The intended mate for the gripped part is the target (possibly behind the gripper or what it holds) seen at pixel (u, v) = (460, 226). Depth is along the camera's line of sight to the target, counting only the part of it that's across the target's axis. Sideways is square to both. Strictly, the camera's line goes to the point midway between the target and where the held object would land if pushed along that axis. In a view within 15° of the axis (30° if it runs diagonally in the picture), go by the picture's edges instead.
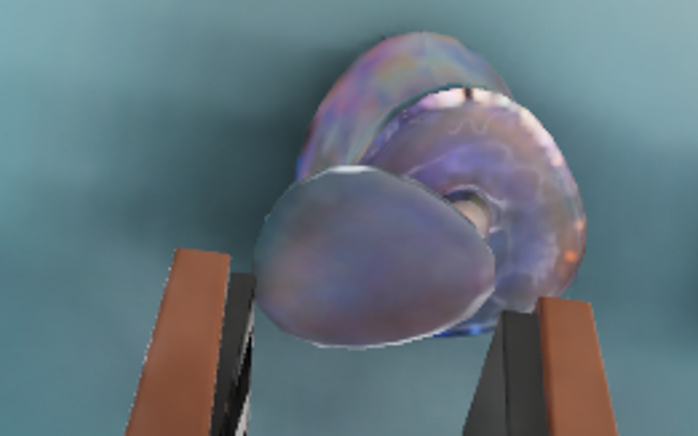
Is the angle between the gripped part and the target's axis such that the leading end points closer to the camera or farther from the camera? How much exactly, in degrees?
16 degrees closer

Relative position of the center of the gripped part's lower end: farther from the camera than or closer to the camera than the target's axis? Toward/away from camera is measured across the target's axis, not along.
Closer

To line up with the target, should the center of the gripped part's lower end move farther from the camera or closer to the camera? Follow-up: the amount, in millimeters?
4 mm farther

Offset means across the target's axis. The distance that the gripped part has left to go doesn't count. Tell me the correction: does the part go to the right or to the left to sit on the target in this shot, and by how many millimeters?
To the right, 8 millimeters

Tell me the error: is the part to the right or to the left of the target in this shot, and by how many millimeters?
To the left, 8 millimeters

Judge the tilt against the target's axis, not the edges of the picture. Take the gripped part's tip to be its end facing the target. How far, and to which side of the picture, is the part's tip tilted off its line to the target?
19° to the right

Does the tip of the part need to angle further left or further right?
Further left
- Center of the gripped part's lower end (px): (368, 259)
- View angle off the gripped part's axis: 44 degrees
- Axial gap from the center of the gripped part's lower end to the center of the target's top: 6 mm
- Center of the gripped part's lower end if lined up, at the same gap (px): (476, 252)
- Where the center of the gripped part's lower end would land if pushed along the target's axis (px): (356, 233)
